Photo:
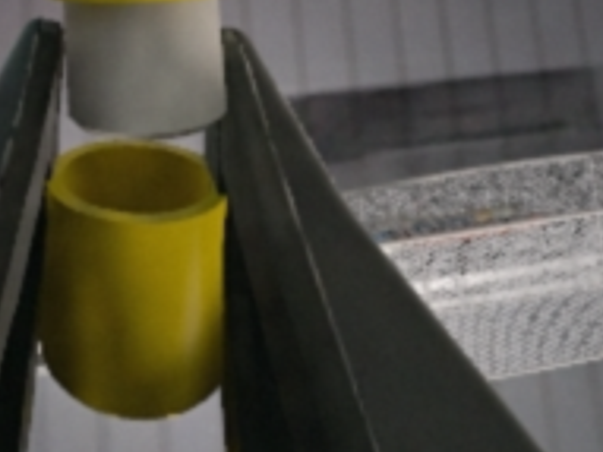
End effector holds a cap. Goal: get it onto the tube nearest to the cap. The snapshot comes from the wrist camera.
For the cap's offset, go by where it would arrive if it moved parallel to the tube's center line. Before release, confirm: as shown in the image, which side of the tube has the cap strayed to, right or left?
Left
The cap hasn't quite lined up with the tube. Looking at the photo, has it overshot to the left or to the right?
It has overshot to the left.
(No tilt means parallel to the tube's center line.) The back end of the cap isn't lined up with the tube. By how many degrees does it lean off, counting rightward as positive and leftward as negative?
-4°
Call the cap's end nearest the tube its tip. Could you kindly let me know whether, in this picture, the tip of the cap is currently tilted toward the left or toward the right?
The tip is tilted toward the right.
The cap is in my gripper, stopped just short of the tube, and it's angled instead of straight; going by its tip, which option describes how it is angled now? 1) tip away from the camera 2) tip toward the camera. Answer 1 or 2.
2
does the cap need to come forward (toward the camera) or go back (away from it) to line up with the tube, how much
forward, 13 mm
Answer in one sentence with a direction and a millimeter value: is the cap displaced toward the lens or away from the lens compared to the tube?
It is displaced 13 mm away from the lens.
